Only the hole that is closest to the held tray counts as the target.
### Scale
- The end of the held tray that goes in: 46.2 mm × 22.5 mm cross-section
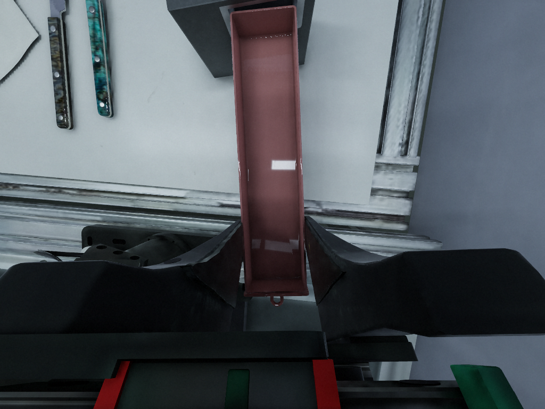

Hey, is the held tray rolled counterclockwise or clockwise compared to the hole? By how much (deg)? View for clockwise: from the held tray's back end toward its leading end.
clockwise, 0.6°
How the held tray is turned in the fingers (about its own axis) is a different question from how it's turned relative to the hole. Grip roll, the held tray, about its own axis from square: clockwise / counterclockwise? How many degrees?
counterclockwise, 0.9°
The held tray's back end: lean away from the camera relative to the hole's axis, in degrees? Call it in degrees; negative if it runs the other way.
-4.1
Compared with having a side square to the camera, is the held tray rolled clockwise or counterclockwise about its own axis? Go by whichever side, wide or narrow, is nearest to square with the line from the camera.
counterclockwise
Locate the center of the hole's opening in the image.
[264, 18]
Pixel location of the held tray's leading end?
[264, 22]
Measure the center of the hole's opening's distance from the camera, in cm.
19.7 cm
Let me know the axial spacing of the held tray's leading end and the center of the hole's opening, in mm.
2.8 mm
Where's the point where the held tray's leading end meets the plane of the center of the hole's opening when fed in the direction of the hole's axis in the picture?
[263, 18]
